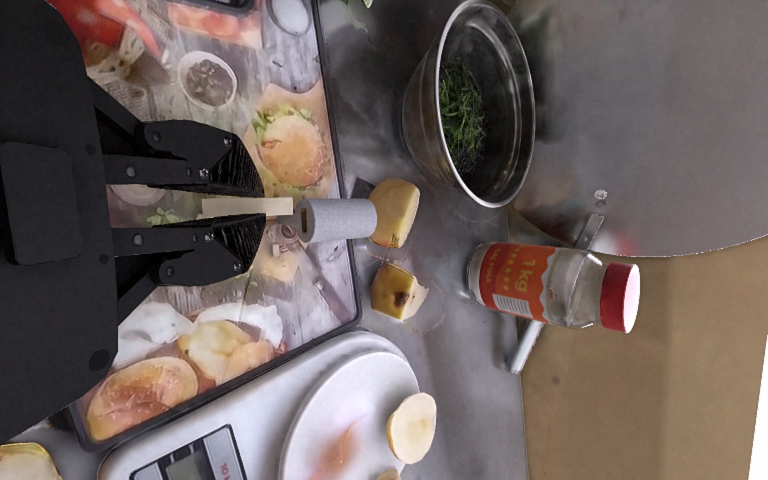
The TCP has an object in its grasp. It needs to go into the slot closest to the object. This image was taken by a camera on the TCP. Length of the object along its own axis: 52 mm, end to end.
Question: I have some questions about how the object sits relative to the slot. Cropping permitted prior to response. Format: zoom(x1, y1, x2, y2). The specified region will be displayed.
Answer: zoom(210, 160, 310, 260)
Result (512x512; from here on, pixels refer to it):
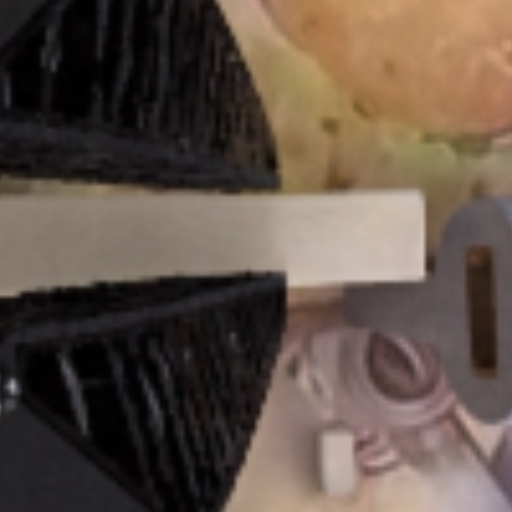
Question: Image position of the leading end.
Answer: [424, 234]
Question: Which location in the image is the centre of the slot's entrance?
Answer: [481, 312]
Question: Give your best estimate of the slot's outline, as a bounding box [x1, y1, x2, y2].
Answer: [466, 255, 497, 369]
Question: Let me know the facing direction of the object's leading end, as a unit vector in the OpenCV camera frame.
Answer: [0.91, -0.07, 0.40]
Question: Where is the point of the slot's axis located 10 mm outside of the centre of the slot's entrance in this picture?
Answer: [408, 315]
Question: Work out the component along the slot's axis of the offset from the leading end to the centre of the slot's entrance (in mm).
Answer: 6.1
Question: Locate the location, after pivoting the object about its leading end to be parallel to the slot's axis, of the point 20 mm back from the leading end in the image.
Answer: [267, 237]
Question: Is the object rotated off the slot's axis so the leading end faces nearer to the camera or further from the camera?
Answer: nearer
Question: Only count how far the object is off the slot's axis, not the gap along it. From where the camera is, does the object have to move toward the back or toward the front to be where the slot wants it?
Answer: front
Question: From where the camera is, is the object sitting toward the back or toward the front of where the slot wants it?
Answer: back
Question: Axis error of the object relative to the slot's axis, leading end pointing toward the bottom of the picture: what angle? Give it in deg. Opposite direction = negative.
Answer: 0
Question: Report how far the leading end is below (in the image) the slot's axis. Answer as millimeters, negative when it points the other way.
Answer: -10.2
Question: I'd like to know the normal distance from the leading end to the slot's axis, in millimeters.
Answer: 10.5
